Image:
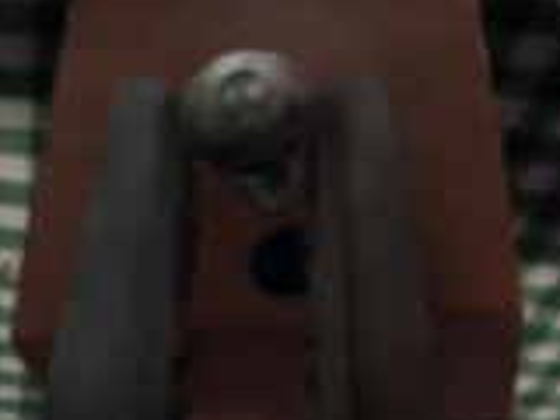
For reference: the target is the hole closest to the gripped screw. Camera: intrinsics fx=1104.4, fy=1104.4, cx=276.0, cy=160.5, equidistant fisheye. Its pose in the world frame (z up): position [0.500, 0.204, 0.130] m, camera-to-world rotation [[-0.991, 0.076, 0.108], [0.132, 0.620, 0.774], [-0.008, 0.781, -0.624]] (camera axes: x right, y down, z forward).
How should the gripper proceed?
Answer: Tilt the gripped screw's back end 9° farther from the camera, pivoting on its leading end. Then guide it straight in.

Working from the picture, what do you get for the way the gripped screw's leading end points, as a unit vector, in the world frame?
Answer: [0.00, 0.99, -0.15]

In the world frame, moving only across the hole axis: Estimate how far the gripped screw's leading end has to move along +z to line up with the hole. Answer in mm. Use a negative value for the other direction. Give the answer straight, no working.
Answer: -0.1

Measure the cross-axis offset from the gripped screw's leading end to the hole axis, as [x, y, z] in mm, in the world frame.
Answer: [-0.2, 0.0, -0.1]

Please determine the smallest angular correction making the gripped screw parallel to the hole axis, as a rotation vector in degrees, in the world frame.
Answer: [9, 0, 0]

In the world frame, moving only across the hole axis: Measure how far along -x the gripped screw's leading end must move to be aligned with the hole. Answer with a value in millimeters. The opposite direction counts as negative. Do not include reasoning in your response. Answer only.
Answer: 0.2
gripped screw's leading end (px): x=267, y=179
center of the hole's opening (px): x=289, y=262
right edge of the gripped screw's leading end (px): x=298, y=172
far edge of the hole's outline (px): x=282, y=232
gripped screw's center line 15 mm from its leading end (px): x=243, y=95
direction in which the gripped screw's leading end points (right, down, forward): [0.13, 0.49, 0.86]
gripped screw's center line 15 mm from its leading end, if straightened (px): x=243, y=74
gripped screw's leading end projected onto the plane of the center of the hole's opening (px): x=286, y=263
